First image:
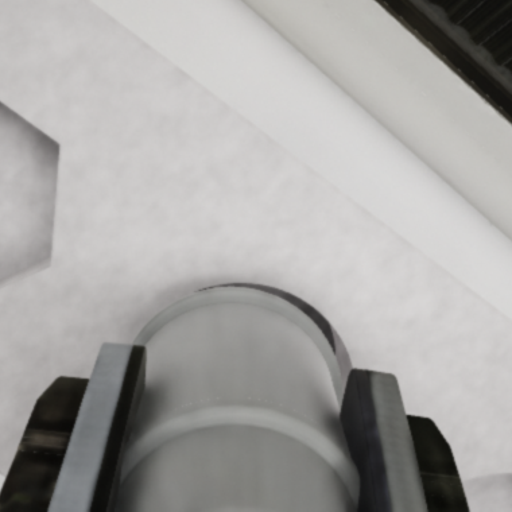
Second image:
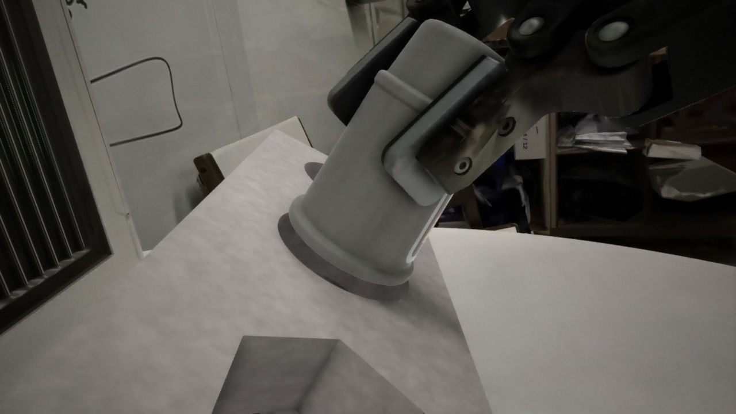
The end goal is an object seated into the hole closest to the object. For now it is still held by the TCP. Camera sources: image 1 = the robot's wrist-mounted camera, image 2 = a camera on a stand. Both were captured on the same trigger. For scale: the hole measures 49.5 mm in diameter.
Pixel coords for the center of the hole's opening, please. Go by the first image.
[239, 397]
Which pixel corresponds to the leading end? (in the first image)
[230, 393]
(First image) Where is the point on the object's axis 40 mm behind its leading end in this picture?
[234, 493]
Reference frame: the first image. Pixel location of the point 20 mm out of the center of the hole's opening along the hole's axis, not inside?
[244, 438]
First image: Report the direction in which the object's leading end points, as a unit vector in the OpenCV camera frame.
[-0.03, -0.16, 0.99]
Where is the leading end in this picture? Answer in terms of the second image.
[349, 242]
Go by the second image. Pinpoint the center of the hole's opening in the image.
[345, 252]
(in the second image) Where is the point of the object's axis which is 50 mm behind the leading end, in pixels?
[430, 105]
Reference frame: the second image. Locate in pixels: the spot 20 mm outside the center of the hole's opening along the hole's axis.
[374, 202]
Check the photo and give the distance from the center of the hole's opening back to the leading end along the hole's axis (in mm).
5 mm
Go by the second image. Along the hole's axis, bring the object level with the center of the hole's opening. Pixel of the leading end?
[342, 255]
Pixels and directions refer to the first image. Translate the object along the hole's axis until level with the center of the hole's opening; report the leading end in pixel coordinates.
[229, 383]
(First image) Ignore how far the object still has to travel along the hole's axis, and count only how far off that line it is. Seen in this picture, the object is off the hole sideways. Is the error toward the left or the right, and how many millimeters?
Toward the left, 2 mm
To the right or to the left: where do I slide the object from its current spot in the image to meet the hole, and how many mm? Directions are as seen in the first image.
To the right, 2 mm
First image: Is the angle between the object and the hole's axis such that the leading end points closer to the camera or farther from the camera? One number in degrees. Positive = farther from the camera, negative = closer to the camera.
0
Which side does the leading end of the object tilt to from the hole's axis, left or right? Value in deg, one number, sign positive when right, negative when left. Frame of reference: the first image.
1
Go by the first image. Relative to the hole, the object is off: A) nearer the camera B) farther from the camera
A
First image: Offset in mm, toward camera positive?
3 mm
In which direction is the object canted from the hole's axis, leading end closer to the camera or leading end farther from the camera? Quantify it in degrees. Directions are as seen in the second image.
farther, 1°
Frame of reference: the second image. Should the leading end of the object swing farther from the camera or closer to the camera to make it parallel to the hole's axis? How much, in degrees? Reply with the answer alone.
closer, 1°
